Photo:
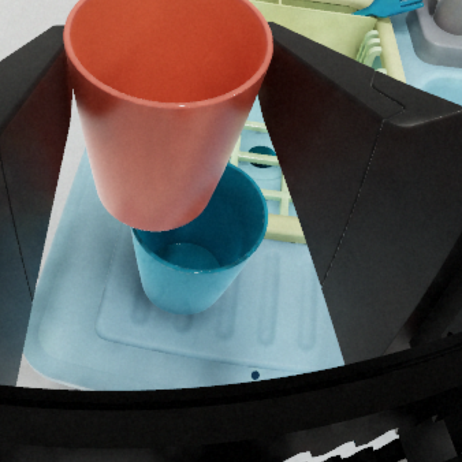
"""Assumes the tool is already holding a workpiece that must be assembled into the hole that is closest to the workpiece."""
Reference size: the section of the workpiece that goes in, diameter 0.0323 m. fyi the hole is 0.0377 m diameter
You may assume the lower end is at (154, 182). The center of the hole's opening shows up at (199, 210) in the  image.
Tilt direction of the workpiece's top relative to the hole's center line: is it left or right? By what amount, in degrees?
right, 0.9 deg

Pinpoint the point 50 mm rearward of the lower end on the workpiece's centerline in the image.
(168, 40)

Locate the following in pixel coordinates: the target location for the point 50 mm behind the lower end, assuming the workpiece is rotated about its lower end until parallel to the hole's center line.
(163, 42)

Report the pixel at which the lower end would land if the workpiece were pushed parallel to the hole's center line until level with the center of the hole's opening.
(152, 211)
